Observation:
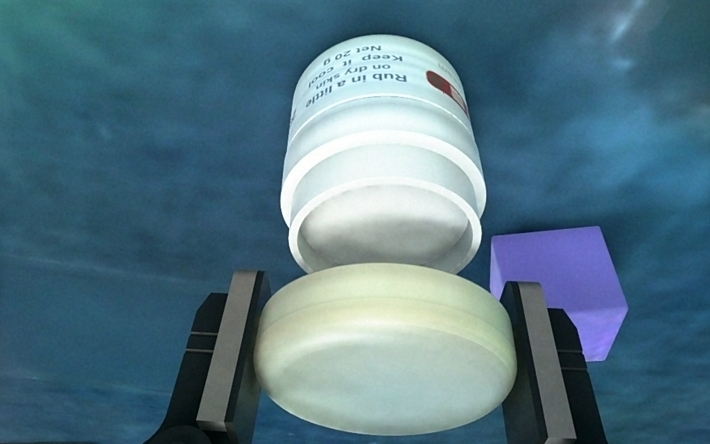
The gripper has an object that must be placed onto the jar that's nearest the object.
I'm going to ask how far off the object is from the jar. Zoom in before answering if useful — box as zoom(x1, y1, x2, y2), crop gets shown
zoom(210, 74, 580, 444)
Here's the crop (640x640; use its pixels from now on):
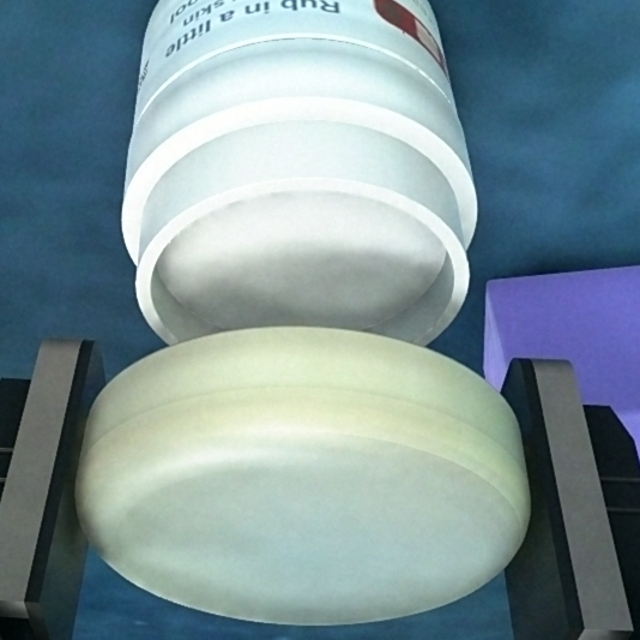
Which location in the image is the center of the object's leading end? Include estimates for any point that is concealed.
(300, 449)
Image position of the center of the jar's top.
(301, 293)
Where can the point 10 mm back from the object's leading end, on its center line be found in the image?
(299, 522)
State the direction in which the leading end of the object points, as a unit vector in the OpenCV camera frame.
[0.05, -0.76, 0.64]
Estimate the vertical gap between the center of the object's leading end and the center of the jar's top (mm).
18 mm
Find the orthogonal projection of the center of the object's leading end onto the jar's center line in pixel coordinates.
(307, 411)
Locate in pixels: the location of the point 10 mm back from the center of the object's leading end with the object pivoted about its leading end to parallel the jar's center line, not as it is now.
(303, 523)
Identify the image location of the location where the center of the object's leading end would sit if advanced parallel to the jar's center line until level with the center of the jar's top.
(296, 334)
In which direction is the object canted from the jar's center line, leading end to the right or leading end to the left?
Right
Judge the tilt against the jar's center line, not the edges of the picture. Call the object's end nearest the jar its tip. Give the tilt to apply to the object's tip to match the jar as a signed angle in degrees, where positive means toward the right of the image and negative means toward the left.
-3°
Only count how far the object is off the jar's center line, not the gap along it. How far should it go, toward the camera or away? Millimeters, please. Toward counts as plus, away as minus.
+9 mm
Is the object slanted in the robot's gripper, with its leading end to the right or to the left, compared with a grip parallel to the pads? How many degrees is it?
0°
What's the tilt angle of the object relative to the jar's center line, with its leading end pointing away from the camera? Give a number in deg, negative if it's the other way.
1
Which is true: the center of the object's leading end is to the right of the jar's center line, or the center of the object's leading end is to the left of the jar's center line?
Left
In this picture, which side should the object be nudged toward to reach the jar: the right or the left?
It should be nudged toward the right.
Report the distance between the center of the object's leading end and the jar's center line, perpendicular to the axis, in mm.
9 mm
